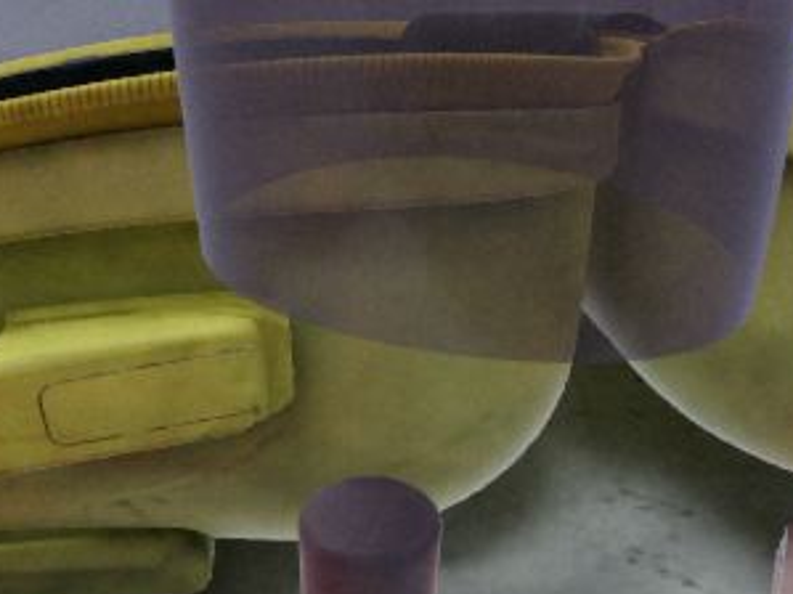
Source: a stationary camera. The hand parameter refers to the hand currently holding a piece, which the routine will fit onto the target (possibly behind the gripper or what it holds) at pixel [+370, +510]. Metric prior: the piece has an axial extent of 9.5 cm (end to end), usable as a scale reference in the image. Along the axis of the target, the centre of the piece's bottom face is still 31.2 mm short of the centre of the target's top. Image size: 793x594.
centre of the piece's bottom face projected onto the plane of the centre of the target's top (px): [462, 506]
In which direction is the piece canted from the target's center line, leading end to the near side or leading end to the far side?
far side
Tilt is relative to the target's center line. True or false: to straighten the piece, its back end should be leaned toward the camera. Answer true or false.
false
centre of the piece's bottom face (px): [480, 228]
